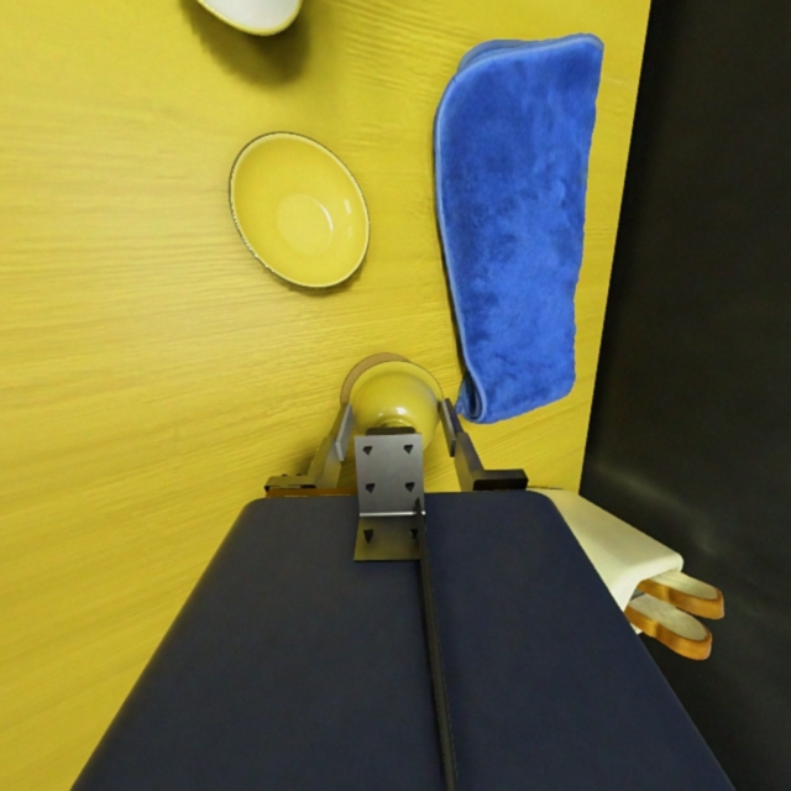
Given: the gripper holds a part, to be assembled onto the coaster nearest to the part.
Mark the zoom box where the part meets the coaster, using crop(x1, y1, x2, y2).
crop(270, 320, 470, 520)
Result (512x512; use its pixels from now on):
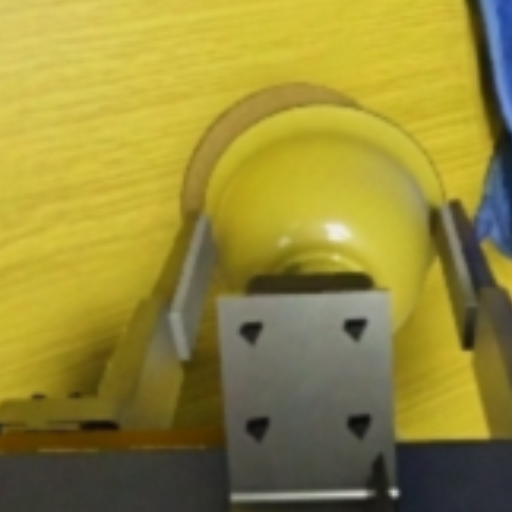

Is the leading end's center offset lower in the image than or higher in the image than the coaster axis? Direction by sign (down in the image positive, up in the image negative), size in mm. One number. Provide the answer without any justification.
0.4

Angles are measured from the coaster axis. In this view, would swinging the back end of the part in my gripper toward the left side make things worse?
Yes

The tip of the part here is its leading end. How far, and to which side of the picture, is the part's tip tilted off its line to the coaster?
25° to the right

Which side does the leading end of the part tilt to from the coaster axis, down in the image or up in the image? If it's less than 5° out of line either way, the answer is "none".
up
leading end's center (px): (323, 220)
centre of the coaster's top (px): (298, 200)
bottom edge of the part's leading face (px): (324, 321)
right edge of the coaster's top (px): (398, 187)
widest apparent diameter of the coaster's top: 232 px
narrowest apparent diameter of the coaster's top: 205 px
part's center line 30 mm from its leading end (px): (322, 260)
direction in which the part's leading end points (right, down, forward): [0.02, -0.40, 0.92]

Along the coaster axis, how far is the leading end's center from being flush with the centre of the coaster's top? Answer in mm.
Can't tell exactly from this far: about 22 to 49 mm. A closer look would settle it.
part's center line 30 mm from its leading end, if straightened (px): (361, 246)
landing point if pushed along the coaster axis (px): (296, 201)
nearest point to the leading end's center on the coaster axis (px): (325, 219)
